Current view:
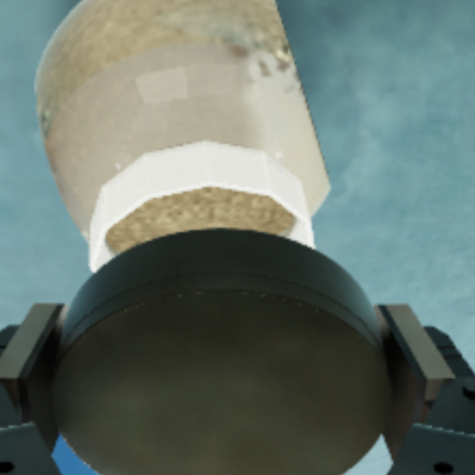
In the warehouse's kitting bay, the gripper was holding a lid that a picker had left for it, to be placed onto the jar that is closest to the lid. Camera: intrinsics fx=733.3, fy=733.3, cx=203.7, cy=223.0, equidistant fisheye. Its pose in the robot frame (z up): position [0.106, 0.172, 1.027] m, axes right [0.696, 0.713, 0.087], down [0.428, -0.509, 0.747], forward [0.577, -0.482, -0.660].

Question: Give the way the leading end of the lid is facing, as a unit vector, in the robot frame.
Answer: [0.23, -0.08, -0.97]

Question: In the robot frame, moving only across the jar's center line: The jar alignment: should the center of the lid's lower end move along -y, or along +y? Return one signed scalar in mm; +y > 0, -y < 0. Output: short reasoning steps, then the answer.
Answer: Move right ≈ -1.3 mm, along [0.64, 0.77, 0.00]
Move to the far side ≈ 17.9 mm, along [0.77, -0.64, 0.00]
y: -1.3 × 0.77 + 17.9 × -0.64 = -12.5 mm
So: -12.5

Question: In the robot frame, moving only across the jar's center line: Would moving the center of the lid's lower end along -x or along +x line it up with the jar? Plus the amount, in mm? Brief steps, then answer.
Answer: Move right ≈ -1.3 mm, along [0.64, 0.77, 0.00]
Move to the far side ≈ 17.9 mm, along [0.77, -0.64, 0.00]
x: -1.3 × 0.64 + 17.9 × 0.77 = 13.0 mm
So: +x, 13.0 mm

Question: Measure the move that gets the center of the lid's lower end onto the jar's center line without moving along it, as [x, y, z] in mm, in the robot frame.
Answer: [12.8, -12.5, 0.0]

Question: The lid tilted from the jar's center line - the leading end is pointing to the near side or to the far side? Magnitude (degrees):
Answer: far side, 13 degrees

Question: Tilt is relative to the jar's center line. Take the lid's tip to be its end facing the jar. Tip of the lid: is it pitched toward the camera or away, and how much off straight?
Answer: Away, 13°

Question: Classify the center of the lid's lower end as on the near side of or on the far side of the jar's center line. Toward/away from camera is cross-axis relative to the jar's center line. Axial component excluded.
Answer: near side

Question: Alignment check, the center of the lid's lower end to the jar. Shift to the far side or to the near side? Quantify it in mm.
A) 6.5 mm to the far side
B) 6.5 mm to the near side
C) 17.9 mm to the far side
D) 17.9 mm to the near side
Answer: C

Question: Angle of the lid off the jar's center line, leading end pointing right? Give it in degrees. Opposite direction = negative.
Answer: 5

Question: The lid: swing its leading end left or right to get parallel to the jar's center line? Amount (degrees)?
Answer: left, 5 degrees

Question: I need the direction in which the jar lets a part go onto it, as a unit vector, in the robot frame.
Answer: [0.00, 0.00, -1.00]
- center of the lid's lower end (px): (221, 355)
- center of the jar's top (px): (204, 262)
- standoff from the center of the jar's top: 38.7 mm
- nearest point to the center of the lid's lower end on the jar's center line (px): (219, 396)
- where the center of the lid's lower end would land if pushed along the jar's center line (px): (204, 215)
